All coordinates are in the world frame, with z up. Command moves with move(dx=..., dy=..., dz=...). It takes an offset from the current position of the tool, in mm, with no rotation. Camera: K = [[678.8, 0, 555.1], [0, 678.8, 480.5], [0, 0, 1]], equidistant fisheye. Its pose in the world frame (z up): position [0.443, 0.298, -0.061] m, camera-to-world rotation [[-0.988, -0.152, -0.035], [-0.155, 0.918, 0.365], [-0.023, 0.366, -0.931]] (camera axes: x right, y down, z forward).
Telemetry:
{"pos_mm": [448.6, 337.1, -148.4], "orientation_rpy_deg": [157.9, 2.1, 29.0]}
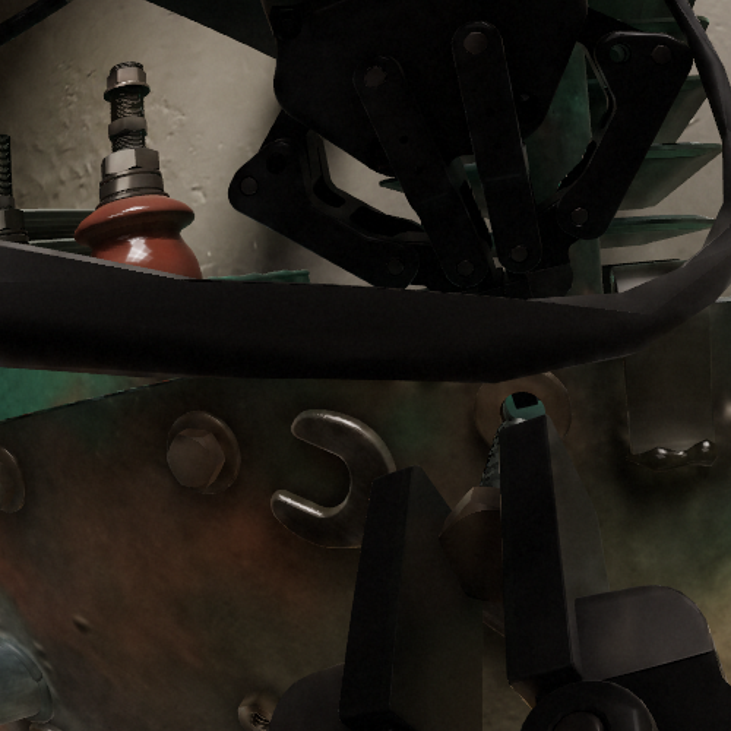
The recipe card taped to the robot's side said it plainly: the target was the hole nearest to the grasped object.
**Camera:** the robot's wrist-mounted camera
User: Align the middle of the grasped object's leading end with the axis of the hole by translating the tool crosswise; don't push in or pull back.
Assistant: move(dx=0.8, dy=4.1, dz=0.0)
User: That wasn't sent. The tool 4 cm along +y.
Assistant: move(dx=0.0, dy=40.0, dz=0.0)
